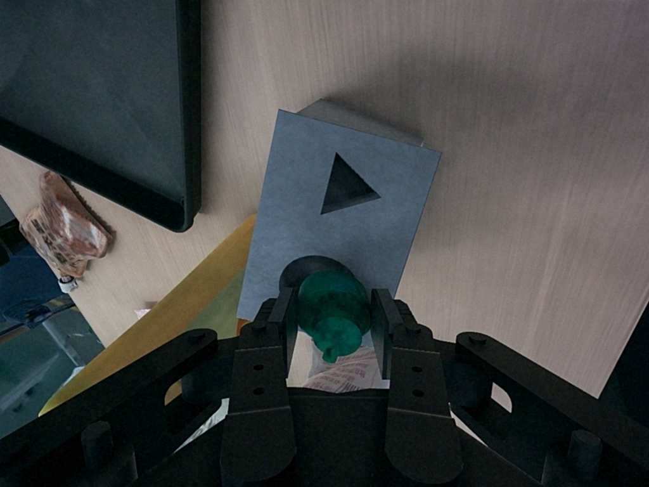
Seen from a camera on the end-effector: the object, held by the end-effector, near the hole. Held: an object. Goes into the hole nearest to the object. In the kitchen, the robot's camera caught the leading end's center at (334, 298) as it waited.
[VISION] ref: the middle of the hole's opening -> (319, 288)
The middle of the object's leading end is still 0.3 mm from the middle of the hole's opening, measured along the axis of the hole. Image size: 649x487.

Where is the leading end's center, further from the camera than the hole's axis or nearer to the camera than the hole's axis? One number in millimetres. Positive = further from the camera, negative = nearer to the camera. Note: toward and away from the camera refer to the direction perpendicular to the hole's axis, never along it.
+5

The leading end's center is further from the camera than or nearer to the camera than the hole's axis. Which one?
further

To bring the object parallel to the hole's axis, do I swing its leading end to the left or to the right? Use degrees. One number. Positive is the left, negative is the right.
0

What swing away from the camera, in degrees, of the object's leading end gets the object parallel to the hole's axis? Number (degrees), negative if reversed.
+1
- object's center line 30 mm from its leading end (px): (336, 329)
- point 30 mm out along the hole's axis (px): (318, 317)
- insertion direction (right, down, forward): [0.00, -0.26, 0.96]
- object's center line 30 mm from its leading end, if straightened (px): (335, 328)
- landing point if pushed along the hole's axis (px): (334, 297)
